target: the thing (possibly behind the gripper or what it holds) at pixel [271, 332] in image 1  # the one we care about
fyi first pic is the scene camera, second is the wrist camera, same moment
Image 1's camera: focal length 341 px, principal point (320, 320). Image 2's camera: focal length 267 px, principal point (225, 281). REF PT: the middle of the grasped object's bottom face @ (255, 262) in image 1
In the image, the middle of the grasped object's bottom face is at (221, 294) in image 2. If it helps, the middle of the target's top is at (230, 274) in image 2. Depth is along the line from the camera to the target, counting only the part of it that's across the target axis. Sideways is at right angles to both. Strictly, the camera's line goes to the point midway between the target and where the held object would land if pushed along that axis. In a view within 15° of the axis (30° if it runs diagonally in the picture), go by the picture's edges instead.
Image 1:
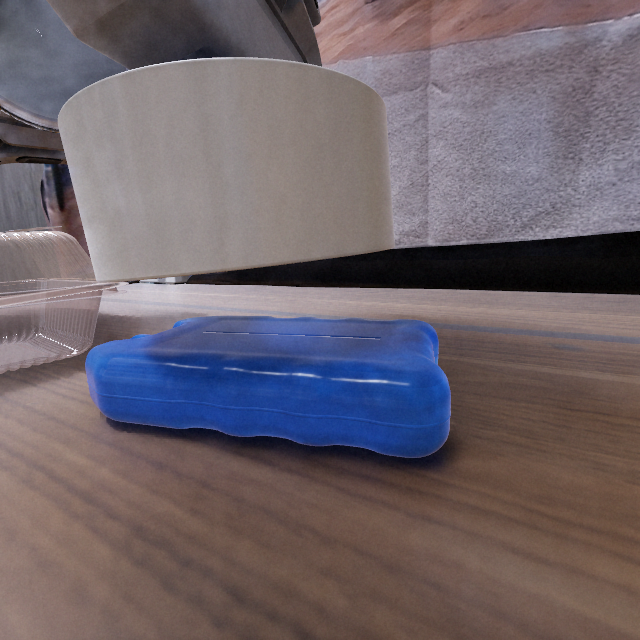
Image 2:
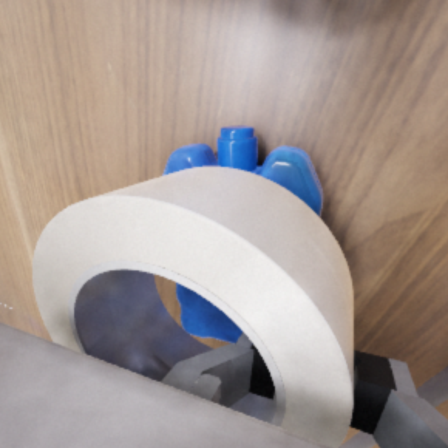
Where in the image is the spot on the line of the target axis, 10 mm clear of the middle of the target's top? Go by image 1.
(269, 309)
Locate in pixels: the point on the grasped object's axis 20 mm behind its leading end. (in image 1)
(248, 213)
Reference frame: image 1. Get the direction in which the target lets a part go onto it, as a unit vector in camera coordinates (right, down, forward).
[0.03, 0.98, 0.19]
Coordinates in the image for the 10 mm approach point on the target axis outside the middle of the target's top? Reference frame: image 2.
(224, 283)
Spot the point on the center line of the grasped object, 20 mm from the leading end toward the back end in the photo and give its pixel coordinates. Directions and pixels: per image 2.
(202, 319)
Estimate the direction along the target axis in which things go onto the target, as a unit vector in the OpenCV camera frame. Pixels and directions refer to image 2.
[0.34, -0.55, 0.76]
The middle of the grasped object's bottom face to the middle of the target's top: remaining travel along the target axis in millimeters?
29 mm
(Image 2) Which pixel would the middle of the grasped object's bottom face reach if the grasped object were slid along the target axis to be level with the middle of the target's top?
(239, 264)
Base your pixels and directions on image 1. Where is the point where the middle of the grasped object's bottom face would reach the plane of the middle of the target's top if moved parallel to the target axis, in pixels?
(260, 329)
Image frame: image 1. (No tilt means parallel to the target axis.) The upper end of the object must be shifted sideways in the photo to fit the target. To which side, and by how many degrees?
Right, 4.5°
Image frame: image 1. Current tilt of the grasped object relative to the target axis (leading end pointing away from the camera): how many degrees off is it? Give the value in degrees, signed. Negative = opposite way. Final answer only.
0.2
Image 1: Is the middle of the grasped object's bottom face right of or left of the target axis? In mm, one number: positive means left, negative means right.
4
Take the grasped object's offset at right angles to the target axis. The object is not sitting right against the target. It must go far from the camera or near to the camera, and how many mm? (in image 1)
Near to the camera, by 8 mm.
